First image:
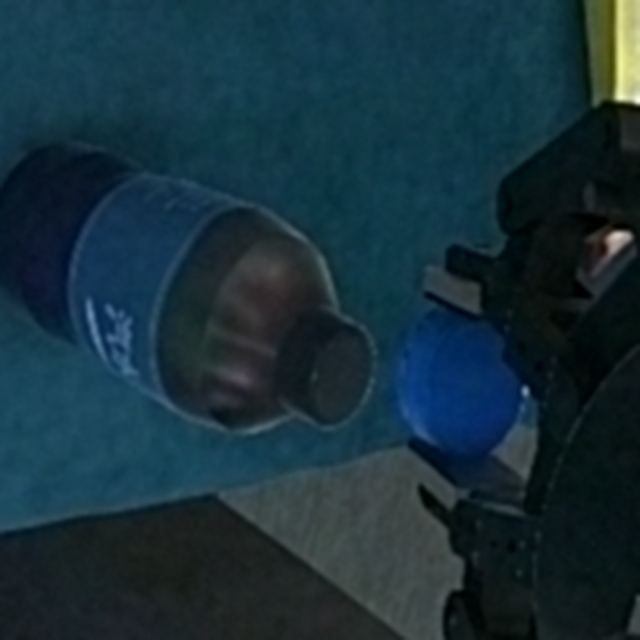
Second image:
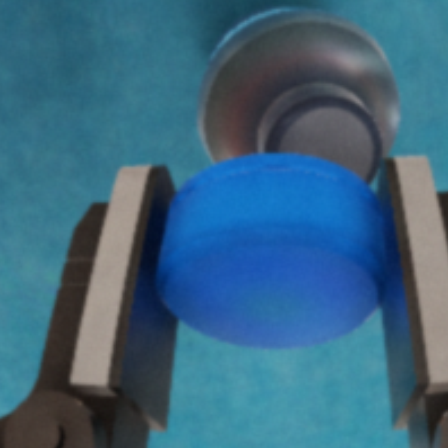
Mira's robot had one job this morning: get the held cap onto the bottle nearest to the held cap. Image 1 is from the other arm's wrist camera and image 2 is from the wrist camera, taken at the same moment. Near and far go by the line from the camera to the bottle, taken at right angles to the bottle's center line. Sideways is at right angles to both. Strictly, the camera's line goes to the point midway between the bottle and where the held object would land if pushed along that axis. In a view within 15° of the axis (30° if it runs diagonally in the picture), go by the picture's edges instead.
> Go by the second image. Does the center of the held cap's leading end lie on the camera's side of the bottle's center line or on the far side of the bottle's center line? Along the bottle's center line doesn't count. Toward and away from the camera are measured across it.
camera's side

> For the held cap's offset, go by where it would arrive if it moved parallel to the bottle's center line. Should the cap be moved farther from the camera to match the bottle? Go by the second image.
Yes

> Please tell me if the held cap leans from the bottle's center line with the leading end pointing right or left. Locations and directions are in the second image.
right

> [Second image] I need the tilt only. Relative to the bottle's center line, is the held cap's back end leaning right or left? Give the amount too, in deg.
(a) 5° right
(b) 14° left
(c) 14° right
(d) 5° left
b

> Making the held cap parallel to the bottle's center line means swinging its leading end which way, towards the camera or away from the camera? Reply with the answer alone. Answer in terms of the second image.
away

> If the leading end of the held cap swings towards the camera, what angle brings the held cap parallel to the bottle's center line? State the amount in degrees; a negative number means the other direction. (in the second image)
-22

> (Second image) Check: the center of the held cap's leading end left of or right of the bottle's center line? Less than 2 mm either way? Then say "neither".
left

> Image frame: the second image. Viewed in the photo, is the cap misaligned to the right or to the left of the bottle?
Left
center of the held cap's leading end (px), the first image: (453, 373)
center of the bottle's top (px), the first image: (345, 379)
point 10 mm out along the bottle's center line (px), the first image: (370, 393)
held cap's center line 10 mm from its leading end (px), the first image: (471, 382)
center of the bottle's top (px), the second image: (325, 156)
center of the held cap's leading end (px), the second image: (275, 225)
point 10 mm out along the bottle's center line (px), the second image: (334, 171)
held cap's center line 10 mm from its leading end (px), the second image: (274, 276)
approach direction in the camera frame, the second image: [-0.14, -0.43, 0.89]
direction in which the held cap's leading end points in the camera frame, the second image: [-0.02, -0.77, 0.64]
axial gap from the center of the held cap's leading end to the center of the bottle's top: 35.5 mm
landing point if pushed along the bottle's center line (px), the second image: (260, 157)
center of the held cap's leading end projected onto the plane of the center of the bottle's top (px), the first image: (358, 322)
